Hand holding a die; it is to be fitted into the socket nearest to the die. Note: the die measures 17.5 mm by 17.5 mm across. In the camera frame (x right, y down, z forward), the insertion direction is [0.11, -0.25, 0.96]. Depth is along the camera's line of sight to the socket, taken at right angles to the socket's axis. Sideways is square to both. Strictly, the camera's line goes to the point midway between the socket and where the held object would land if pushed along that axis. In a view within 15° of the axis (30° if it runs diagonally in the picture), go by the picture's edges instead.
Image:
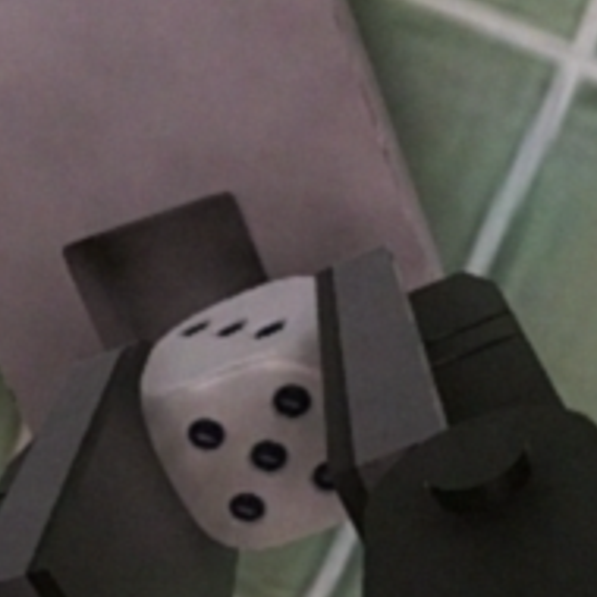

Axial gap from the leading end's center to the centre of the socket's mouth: 18.6 mm
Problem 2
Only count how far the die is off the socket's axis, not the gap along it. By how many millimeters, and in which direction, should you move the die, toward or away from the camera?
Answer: 6.9 mm away from the camera
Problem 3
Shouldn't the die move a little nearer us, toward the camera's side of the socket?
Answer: No
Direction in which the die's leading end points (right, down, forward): [0.01, -0.23, 0.97]
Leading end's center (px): [274, 369]
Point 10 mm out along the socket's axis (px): [158, 340]
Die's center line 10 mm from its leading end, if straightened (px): [259, 418]
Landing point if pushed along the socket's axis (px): [296, 299]
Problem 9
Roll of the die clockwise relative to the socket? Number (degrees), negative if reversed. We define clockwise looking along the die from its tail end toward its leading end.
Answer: -4
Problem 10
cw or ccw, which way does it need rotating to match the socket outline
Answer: cw
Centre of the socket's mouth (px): [179, 305]
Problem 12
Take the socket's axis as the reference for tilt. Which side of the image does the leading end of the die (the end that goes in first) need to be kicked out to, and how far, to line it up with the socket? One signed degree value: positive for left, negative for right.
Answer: -5°
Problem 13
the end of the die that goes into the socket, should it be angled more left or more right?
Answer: right
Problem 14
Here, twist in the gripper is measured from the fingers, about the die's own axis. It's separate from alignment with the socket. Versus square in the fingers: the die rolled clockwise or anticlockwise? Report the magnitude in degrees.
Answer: Anticlockwise, 1°
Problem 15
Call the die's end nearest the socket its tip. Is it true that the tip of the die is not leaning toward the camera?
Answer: Yes
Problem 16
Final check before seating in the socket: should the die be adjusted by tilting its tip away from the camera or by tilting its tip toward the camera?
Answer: It should be adjusted by tilting its tip 4° toward the camera.
